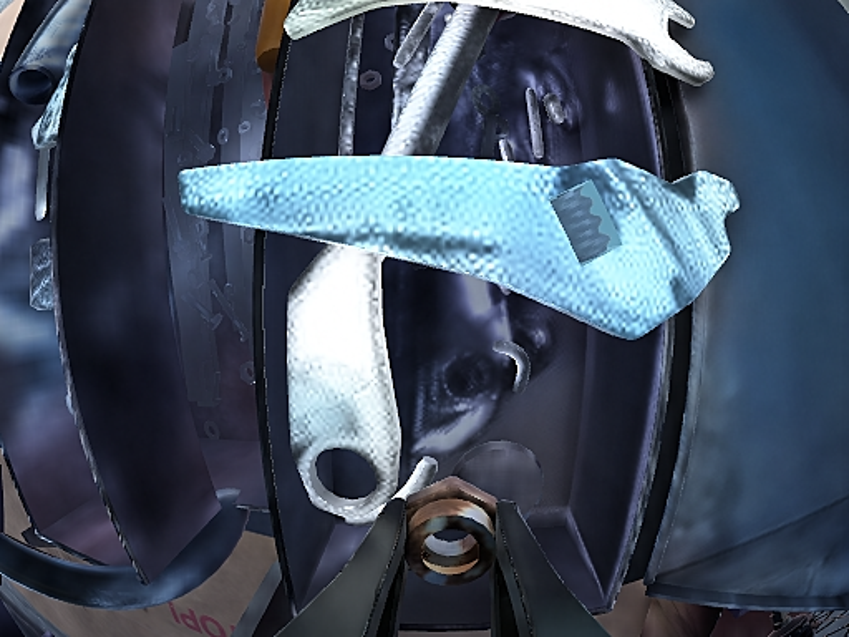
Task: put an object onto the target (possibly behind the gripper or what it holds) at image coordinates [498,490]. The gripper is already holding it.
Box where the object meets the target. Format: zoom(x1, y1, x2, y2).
zoom(310, 297, 650, 637)
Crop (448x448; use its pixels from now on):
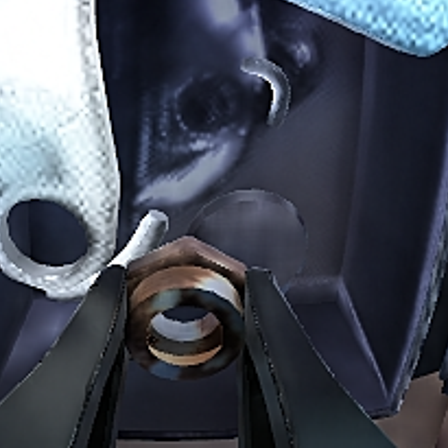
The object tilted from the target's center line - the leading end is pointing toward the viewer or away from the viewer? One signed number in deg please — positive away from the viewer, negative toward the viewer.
4
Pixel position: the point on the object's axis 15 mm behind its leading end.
(184, 333)
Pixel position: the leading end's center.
(185, 293)
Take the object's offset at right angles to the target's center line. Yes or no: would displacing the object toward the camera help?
No
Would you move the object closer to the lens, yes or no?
No
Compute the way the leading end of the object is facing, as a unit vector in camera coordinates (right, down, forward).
[0.07, -0.01, 1.00]
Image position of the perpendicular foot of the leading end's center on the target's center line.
(261, 300)
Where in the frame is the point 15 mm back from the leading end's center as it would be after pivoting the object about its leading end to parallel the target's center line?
(187, 338)
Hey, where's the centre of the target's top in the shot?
(248, 255)
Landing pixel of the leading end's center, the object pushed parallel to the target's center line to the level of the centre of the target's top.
(182, 248)
